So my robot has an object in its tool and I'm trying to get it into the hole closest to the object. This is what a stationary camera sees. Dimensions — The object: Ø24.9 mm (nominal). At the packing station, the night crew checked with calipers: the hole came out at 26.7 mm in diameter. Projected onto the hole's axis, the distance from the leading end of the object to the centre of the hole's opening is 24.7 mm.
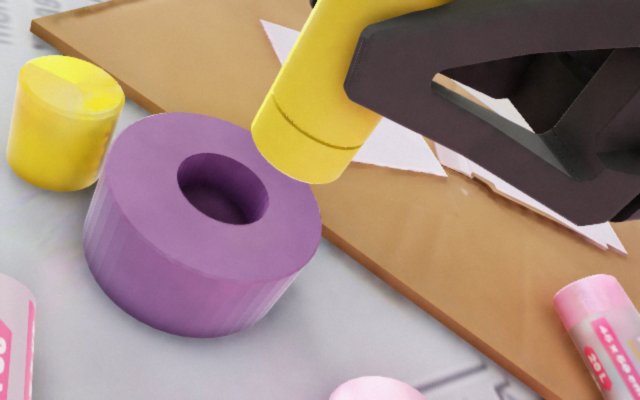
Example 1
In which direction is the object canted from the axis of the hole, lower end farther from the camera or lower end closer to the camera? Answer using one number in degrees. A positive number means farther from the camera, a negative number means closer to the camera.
1.0

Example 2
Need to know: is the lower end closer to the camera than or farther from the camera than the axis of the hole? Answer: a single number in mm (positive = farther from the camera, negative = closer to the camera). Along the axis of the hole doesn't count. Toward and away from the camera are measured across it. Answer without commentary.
-2

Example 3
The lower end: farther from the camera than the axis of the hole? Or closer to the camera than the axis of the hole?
closer

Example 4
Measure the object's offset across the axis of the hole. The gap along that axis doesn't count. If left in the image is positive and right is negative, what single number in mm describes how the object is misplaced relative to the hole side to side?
-11 mm

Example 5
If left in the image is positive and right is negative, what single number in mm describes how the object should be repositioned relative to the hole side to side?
+11 mm
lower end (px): (297, 148)
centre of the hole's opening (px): (225, 187)
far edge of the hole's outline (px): (241, 162)
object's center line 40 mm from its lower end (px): (388, 5)
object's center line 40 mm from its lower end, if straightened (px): (389, 5)
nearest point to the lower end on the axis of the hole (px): (262, 120)
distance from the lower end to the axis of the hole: 11 mm
